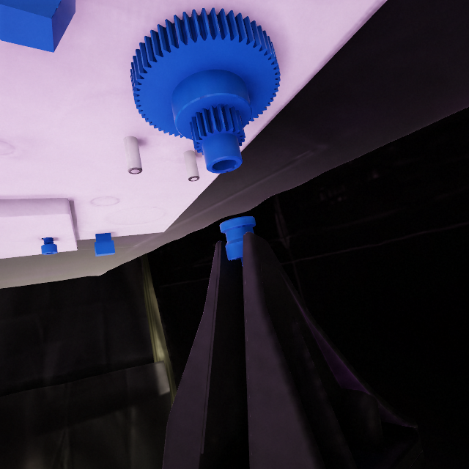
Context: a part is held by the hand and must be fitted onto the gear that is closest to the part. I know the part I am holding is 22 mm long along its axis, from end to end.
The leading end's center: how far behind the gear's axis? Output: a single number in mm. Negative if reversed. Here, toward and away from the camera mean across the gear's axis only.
1.7
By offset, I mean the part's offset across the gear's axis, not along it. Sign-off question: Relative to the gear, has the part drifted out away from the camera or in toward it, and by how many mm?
Out away from the camera, 1.7 mm
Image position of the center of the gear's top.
(224, 165)
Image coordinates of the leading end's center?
(236, 221)
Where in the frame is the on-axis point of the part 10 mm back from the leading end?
(242, 245)
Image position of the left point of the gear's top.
(206, 169)
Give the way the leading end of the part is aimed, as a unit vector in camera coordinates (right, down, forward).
[-0.21, -0.97, 0.14]
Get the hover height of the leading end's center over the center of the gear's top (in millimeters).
23.4 mm
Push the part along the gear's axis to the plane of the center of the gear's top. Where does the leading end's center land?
(225, 167)
